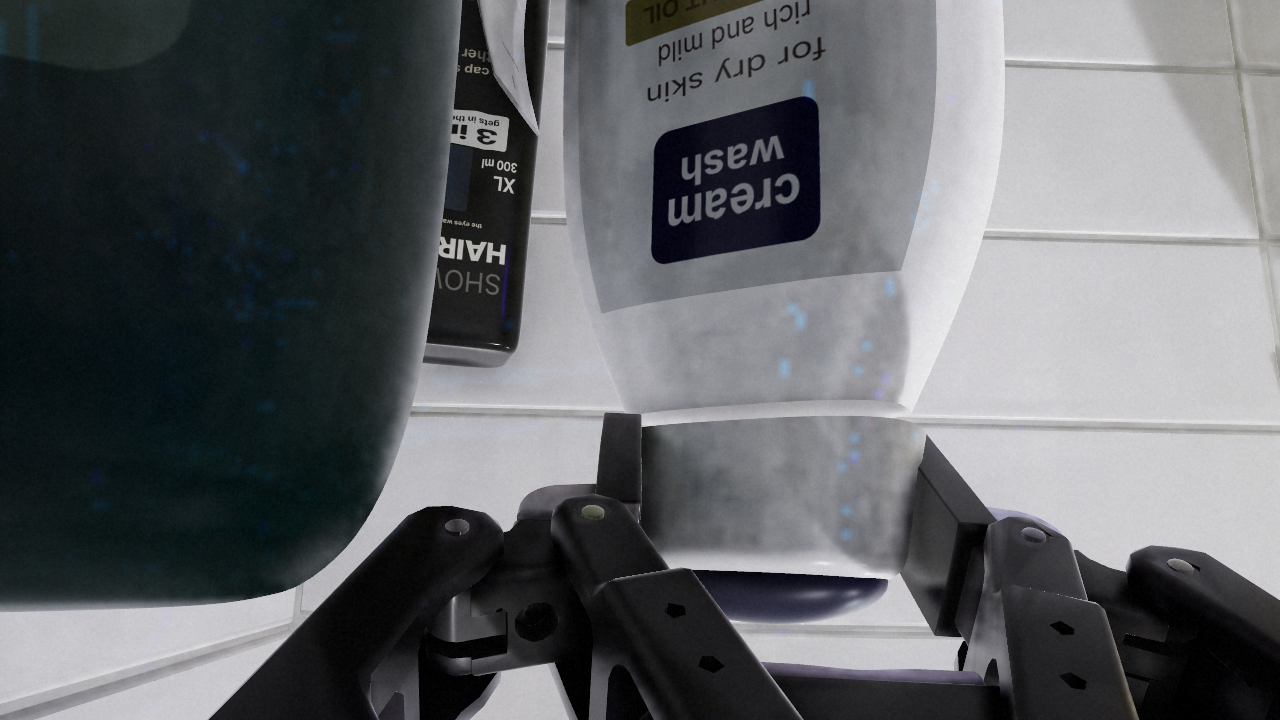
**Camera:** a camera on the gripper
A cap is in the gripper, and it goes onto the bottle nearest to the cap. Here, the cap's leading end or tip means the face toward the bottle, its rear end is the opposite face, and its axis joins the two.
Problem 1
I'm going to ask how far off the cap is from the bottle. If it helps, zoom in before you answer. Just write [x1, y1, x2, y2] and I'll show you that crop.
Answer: [470, 70, 1120, 720]
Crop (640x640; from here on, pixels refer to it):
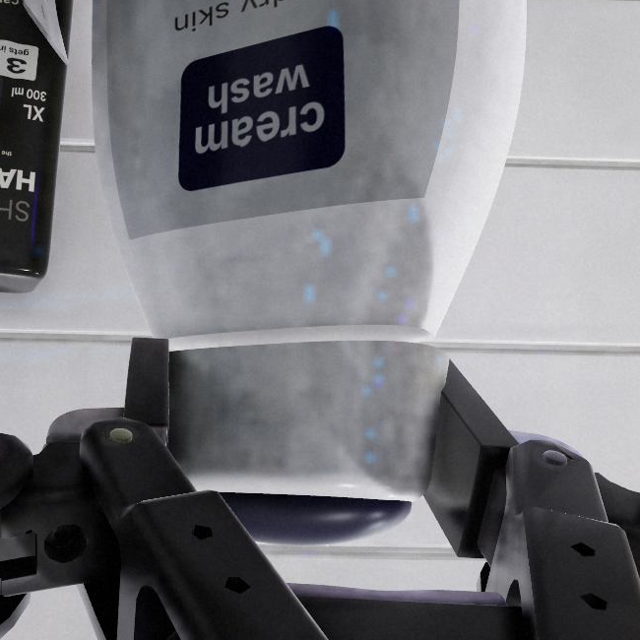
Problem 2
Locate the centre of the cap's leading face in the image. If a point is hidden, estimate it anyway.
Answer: (289, 359)
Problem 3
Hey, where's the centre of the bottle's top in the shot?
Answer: (288, 341)
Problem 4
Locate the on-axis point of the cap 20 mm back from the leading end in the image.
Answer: (288, 463)
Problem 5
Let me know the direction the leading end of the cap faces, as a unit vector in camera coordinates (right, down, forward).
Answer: [0.05, -0.97, 0.26]
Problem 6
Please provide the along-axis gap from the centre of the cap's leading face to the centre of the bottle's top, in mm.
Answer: 5.9
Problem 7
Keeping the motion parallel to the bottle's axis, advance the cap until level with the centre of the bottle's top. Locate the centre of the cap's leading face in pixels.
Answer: (288, 330)
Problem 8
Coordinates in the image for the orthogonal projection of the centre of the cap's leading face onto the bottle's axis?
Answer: (288, 368)
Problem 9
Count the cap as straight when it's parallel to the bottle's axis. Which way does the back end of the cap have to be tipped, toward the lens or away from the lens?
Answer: Away from the lens
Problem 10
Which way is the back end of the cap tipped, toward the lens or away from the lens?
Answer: Toward the lens
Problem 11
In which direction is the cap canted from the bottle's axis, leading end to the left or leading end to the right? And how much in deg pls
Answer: 1.3° right
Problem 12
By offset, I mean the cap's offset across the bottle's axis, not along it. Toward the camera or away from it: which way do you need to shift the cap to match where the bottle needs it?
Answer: Away
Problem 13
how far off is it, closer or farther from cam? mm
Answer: closer, 14.8 mm
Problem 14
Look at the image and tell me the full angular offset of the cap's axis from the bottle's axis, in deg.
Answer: 3.3
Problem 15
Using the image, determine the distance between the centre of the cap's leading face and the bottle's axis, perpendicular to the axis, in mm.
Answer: 14.8
